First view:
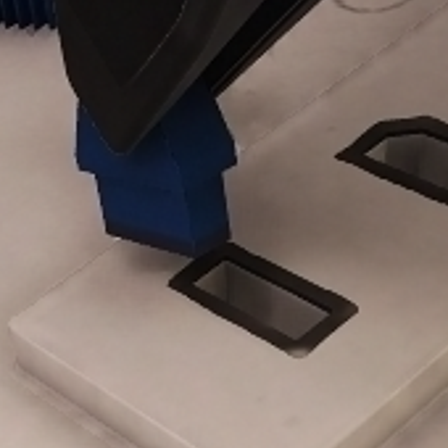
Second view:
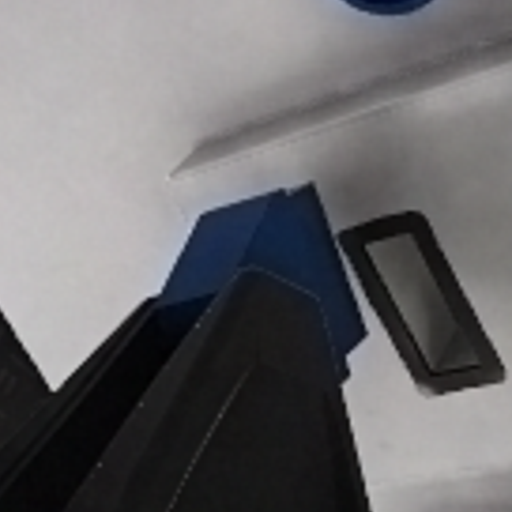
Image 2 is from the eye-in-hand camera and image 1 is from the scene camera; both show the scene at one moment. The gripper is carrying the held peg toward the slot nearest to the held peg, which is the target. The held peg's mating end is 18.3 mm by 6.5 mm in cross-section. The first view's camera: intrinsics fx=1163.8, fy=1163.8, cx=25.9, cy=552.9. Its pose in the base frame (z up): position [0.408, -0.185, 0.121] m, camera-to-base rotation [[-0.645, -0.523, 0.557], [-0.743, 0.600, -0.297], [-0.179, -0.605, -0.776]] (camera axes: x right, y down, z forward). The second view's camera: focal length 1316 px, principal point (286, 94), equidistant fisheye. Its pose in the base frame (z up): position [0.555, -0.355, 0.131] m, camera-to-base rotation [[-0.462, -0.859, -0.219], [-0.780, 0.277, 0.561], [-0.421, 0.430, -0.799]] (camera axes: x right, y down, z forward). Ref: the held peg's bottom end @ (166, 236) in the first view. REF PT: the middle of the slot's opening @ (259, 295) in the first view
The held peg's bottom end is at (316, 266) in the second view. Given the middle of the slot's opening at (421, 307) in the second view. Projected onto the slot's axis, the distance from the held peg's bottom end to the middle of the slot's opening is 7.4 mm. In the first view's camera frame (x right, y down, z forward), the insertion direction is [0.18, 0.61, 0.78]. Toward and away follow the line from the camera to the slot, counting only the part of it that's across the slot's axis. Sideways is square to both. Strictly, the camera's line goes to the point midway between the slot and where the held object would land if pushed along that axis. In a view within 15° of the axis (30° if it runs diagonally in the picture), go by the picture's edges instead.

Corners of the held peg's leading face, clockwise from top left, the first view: (106, 234), (140, 215), (232, 238), (195, 259)
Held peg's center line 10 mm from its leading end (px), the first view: (154, 163)
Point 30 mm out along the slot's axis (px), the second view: (317, 473)
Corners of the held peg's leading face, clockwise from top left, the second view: (264, 196), (313, 181), (369, 335), (319, 347)
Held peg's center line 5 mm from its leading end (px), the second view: (298, 279)
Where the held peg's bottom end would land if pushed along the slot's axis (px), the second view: (342, 231)
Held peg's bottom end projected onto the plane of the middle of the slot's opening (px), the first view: (171, 279)
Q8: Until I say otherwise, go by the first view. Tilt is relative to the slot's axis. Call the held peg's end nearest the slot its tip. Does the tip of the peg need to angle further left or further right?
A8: Further left
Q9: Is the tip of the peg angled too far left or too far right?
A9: Too far right
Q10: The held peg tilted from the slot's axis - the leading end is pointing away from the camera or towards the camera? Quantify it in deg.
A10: 15° towards
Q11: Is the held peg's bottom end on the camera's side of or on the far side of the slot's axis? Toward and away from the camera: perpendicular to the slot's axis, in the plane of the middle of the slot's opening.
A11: Far side
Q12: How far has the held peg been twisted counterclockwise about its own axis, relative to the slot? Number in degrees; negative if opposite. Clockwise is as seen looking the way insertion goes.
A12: -2
